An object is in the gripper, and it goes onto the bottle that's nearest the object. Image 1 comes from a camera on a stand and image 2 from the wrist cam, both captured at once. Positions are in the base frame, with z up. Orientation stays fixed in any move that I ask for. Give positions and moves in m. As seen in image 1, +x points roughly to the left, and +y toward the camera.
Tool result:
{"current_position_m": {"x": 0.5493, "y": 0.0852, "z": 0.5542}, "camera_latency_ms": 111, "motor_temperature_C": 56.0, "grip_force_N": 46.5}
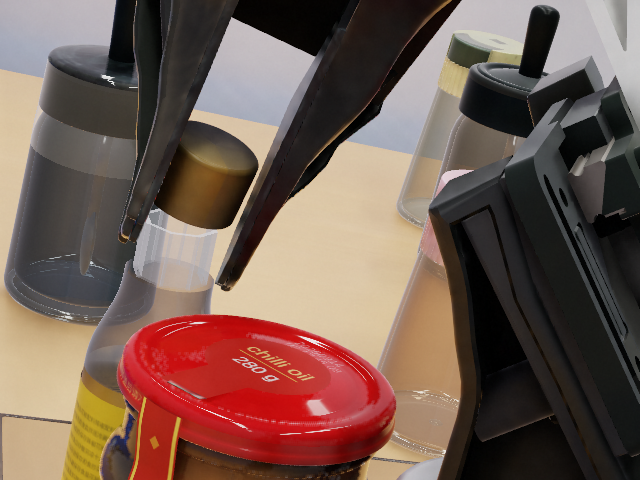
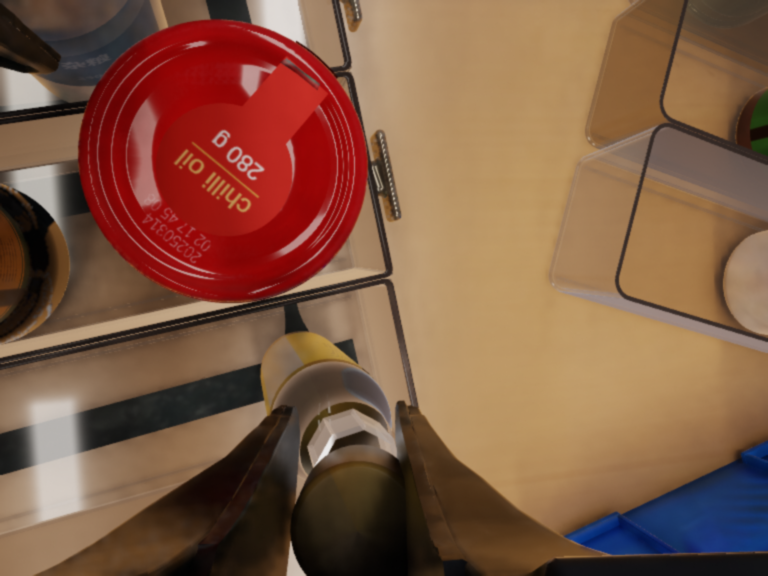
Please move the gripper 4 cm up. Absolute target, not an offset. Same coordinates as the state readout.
{"x": 0.5493, "y": 0.0852, "z": 0.5942}
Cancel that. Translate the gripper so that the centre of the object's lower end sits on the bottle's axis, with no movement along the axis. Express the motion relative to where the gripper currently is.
{"x": 0.0005, "y": 0.0070, "z": 0.0000}
